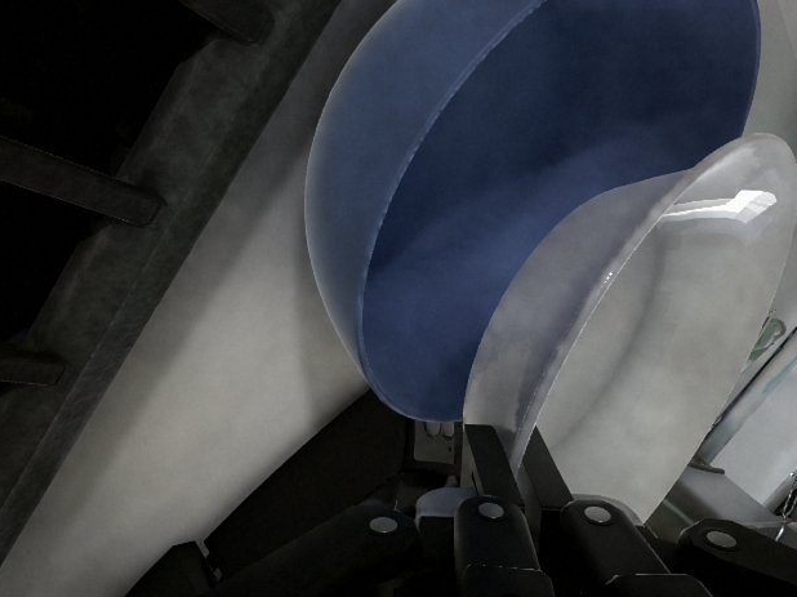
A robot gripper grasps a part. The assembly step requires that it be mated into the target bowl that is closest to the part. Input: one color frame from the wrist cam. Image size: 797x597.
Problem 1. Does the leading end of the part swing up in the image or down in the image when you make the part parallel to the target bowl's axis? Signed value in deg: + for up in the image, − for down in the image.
10

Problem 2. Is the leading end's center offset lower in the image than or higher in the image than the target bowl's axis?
Lower

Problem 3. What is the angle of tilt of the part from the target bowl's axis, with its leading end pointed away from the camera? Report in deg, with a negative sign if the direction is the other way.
-1

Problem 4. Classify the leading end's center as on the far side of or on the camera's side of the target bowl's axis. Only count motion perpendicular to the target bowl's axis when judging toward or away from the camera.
Camera's side

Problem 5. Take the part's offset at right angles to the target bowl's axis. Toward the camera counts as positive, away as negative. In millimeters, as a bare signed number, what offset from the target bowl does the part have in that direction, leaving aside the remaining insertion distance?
15

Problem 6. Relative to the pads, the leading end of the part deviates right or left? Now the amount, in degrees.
44° left

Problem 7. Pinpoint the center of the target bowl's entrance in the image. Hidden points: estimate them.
(573, 221)

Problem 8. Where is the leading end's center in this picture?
(561, 336)

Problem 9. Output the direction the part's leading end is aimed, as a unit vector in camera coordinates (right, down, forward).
[-0.68, -0.42, 0.60]

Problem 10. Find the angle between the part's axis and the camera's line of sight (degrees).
66

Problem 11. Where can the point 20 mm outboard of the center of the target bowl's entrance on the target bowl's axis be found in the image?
(621, 253)

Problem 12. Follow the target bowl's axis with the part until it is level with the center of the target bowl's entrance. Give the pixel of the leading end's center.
(496, 283)
